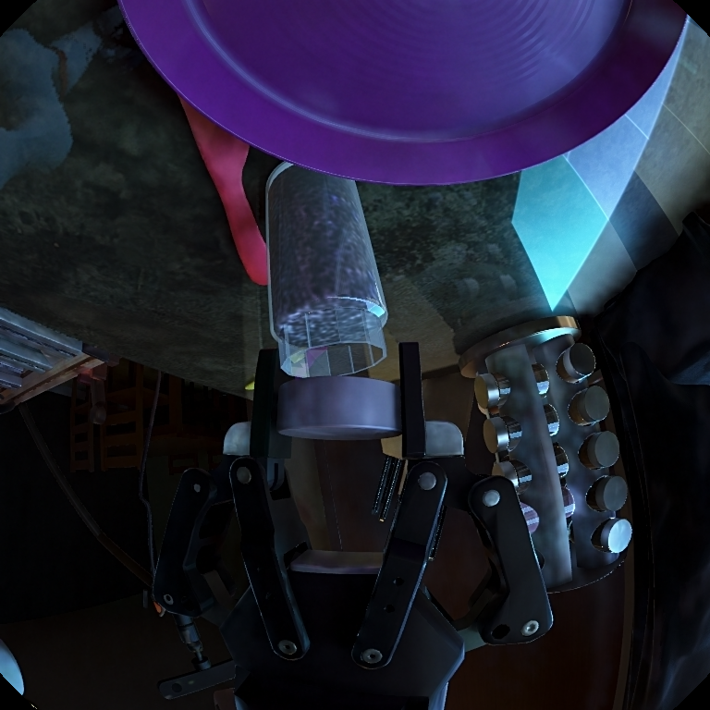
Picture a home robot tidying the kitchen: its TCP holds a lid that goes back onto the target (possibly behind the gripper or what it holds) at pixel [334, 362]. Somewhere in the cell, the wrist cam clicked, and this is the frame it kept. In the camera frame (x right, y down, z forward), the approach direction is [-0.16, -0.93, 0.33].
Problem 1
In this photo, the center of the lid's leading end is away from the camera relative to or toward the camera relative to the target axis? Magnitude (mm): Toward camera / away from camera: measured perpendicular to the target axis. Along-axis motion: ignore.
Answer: Away, 4.9 mm
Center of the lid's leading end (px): [340, 392]
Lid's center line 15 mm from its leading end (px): [339, 435]
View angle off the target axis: 72°
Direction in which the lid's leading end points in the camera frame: [0.01, -0.94, 0.34]
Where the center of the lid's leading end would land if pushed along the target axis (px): [336, 366]
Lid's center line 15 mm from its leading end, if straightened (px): [347, 434]
